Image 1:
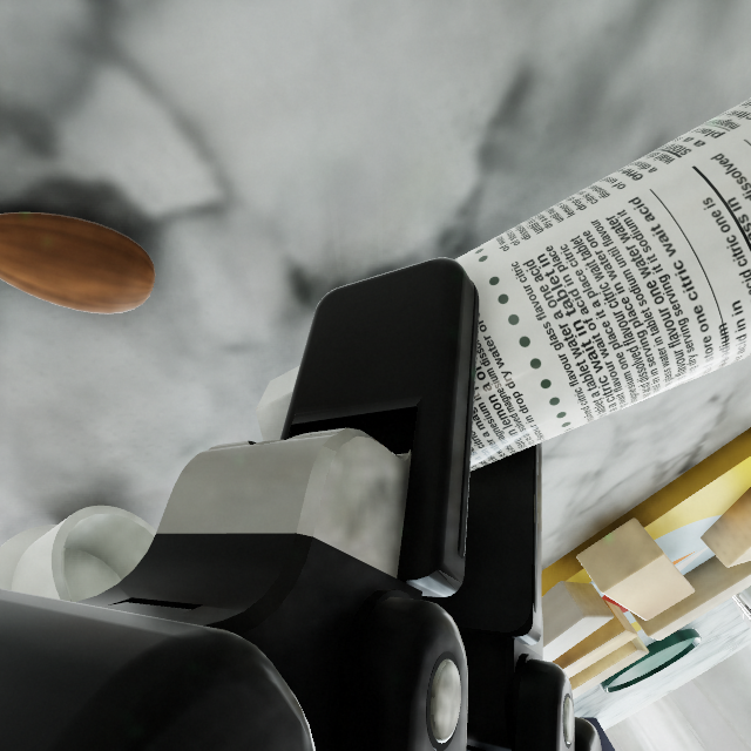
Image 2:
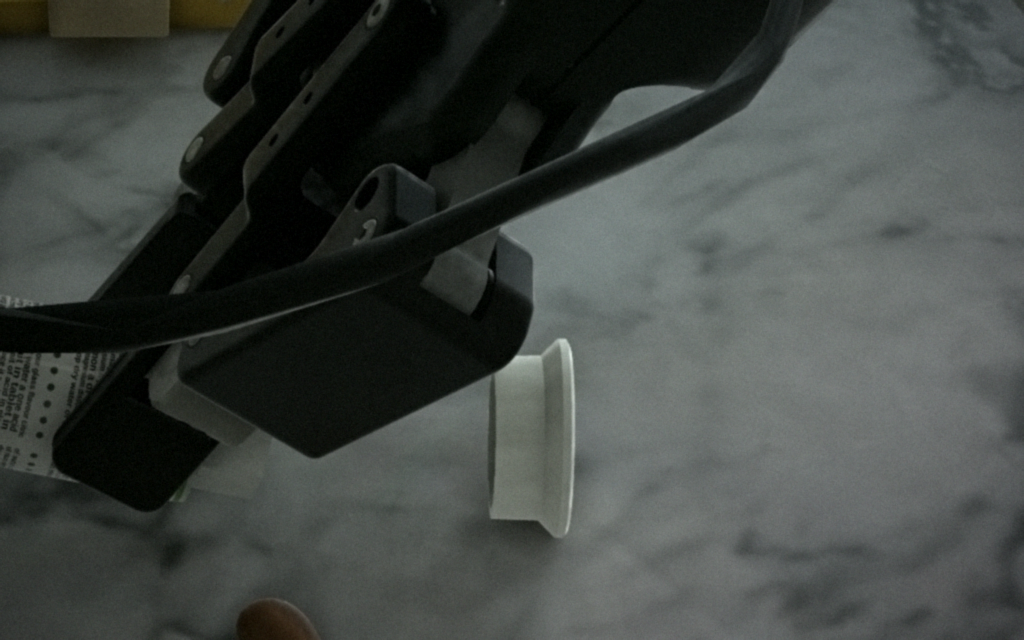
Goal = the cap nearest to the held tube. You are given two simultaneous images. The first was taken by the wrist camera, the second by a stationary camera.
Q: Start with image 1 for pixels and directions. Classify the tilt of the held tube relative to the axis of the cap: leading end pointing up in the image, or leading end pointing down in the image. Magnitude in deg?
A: up, 10.1 degrees

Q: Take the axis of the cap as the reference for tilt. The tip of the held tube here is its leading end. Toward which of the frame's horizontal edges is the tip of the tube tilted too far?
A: Toward the top edge

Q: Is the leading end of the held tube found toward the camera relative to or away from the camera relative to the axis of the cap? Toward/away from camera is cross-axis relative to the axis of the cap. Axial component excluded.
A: toward

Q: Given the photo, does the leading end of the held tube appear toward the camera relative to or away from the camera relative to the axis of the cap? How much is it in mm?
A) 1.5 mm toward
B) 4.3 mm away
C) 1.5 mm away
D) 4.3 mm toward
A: A

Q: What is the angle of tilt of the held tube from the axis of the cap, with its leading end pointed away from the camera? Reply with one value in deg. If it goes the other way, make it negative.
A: 10.1

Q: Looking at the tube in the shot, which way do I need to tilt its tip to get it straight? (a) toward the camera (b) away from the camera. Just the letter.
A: a
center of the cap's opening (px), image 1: x=127, y=575
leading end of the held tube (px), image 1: x=302, y=446
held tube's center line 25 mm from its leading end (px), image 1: x=437, y=381
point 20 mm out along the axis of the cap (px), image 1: x=213, y=510
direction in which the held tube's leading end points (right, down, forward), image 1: [-0.86, 0.43, 0.28]
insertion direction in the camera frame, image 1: [-0.80, 0.60, 0.11]
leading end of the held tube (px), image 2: x=264, y=432
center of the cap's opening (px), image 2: x=491, y=437
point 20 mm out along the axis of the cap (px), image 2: x=378, y=435
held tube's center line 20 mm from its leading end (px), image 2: x=152, y=409
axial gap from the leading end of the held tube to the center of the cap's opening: 39.8 mm
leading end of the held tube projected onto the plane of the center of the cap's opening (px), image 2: x=492, y=435
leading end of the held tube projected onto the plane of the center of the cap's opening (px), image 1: x=122, y=579

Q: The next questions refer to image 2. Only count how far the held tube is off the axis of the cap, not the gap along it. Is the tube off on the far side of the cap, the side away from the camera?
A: No

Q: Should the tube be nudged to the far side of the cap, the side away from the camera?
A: Yes
